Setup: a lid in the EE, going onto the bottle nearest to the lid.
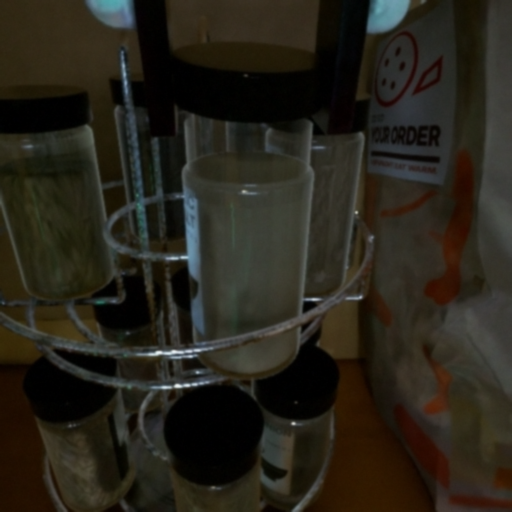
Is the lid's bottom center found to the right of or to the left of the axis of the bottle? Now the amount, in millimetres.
left, 0.2 mm
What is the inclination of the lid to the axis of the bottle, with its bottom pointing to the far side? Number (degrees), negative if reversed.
7
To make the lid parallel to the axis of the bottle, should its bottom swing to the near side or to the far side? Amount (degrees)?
near side, 7°
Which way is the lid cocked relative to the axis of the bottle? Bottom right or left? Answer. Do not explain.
left
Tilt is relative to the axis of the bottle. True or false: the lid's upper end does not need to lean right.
true
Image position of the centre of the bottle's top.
(248, 165)
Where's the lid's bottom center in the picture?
(247, 99)
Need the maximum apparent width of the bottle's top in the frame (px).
129 px
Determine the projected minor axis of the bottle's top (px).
38 px
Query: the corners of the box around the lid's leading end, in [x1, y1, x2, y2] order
[171, 80, 322, 124]
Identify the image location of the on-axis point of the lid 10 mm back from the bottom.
(249, 63)
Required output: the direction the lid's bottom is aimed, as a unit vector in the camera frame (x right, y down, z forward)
[-0.05, 0.81, 0.58]
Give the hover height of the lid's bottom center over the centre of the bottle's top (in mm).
20.5 mm
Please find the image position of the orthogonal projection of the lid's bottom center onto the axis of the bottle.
(248, 99)
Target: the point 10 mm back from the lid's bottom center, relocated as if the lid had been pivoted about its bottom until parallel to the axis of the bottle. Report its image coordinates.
(247, 63)
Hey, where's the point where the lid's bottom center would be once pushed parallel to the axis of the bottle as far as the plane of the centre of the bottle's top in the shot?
(247, 165)
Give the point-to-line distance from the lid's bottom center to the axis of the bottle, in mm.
0.2 mm
